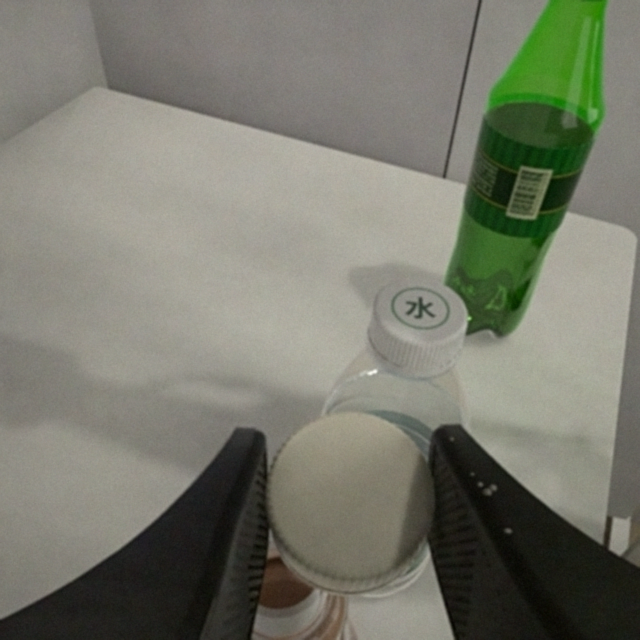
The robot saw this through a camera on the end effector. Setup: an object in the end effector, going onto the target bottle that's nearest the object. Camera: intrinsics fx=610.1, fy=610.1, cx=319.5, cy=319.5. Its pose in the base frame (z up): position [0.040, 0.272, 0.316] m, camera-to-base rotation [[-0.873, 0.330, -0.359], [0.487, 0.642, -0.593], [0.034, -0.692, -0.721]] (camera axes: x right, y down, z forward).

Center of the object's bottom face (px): (347, 511)
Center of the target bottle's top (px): (279, 564)
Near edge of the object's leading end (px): (346, 596)
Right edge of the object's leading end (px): (426, 515)
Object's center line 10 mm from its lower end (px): (349, 497)
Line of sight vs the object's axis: 15°
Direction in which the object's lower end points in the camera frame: [0.01, 0.54, 0.84]
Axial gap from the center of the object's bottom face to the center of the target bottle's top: 36.0 mm
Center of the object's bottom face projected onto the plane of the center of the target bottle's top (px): (337, 580)
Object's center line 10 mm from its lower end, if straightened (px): (351, 487)
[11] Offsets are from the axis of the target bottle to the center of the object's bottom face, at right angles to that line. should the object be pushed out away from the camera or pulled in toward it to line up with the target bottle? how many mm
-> pushed out away from the camera, 3.0 mm
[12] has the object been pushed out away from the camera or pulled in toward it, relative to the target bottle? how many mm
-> pulled in toward the camera, 3.0 mm
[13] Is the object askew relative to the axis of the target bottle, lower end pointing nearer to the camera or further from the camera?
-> Further
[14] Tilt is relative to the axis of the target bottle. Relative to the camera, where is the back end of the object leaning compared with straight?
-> Toward the camera
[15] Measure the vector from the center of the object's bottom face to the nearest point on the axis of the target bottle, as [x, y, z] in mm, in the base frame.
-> [10.9, -10.2, 0.0]
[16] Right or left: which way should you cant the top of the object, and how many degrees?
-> Right, 2 degrees
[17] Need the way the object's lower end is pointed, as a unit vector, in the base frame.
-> [-0.14, -0.15, -0.98]
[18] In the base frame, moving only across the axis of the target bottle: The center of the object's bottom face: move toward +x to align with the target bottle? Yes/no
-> Yes
